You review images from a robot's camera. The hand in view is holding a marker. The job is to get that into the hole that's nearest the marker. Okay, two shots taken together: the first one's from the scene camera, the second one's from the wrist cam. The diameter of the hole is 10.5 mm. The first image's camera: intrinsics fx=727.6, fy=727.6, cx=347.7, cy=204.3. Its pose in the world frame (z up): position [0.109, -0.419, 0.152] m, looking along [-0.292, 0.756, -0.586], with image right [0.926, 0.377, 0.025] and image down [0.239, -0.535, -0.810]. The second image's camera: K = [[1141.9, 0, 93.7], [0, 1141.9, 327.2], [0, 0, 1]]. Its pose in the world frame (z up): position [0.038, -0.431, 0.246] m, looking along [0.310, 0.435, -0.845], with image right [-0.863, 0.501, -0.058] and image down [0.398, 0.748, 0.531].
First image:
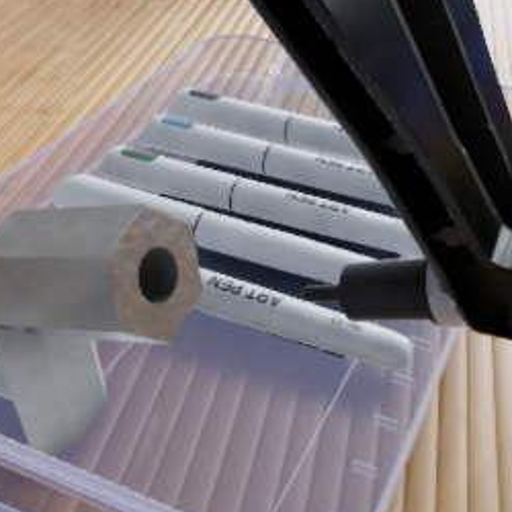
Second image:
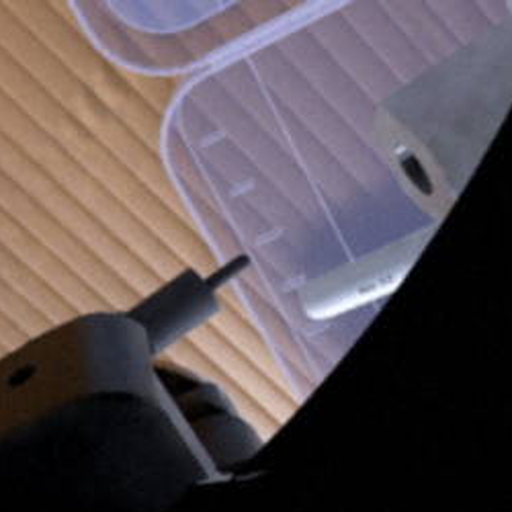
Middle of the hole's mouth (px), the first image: [158, 275]
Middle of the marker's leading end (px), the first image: [303, 294]
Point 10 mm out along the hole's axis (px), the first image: [201, 275]
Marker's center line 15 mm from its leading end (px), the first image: [385, 289]
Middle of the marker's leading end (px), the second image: [249, 257]
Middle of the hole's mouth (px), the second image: [413, 169]
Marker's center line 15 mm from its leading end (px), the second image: [179, 307]
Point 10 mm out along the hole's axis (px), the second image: [364, 201]
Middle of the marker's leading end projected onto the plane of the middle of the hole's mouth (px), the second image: [403, 155]
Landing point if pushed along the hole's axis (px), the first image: [154, 290]

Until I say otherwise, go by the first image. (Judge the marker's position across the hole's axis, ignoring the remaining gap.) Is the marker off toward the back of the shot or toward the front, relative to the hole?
Toward the front

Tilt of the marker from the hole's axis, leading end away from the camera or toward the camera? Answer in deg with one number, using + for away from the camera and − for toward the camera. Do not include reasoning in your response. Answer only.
3
